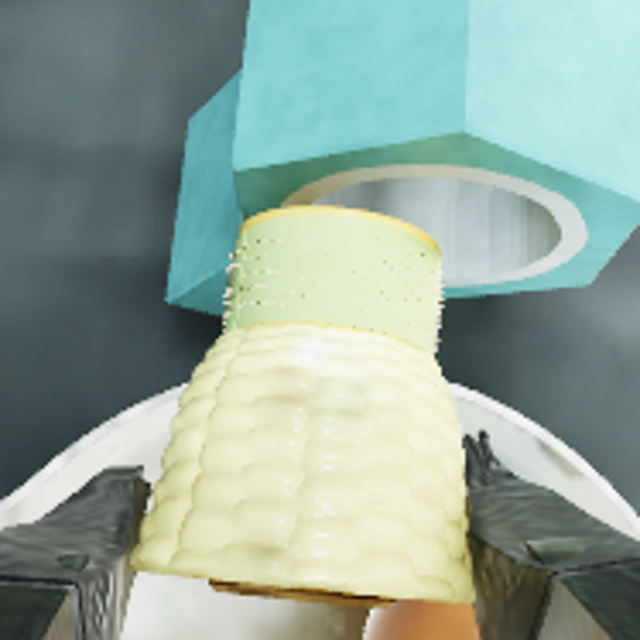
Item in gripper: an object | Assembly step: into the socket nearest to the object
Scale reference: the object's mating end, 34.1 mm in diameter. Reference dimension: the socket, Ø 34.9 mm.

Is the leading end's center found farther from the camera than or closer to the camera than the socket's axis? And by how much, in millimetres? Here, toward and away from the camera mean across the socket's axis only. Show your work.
Leading end at (339, 242), socket at (430, 234)
Gap along the axis ≈ 6.5 mm
Pushed straight in, it lands at (343, 194)
Its miss has a component of 34.7 px closer to the camera
Scale that way ≈ 3.1 px/mm
Offset = 34.7 / 3.1 = 11.2 mm
Answer: Closer, 11.2 mm
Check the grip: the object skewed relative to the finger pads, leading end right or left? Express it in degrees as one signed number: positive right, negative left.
6
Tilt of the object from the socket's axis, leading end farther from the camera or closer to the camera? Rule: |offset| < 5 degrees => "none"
none
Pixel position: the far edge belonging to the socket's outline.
(423, 278)
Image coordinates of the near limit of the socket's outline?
(440, 177)
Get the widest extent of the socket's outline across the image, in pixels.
259 px
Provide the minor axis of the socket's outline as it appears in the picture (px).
101 px
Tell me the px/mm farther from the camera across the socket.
2.9
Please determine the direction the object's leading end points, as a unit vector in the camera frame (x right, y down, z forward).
[0.10, -0.96, 0.25]
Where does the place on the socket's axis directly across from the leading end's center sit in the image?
(428, 279)
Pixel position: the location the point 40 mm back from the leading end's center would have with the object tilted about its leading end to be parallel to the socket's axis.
(313, 580)
